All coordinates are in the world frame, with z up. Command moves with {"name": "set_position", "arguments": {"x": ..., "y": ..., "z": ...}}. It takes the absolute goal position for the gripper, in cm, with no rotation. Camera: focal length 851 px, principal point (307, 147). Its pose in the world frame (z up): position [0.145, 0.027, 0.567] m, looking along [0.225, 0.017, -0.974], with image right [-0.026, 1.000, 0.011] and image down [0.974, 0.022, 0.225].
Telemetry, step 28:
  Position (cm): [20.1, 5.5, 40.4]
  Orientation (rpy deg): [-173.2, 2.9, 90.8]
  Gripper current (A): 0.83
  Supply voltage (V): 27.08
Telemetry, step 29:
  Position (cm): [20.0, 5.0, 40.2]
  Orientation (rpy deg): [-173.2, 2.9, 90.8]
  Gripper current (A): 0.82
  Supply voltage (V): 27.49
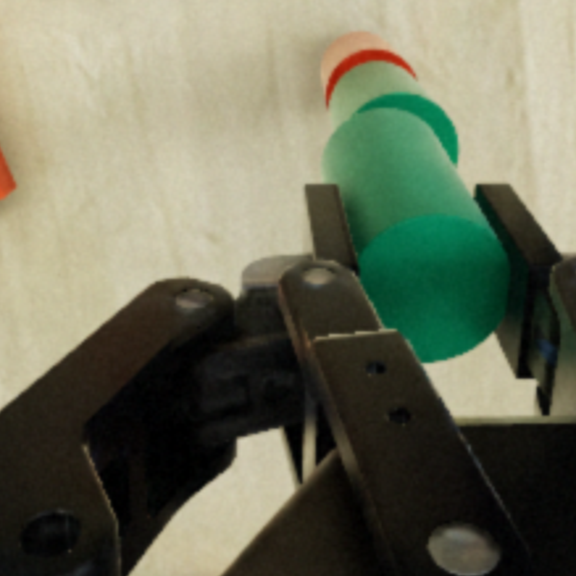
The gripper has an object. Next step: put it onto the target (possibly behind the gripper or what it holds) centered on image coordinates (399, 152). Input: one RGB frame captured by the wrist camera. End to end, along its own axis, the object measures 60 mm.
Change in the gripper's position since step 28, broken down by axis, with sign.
[-0.1, -0.5, -0.2]
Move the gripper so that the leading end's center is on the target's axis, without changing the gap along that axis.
{"name": "set_position", "arguments": {"x": 19.8, "y": 5.5, "z": 40.2}}
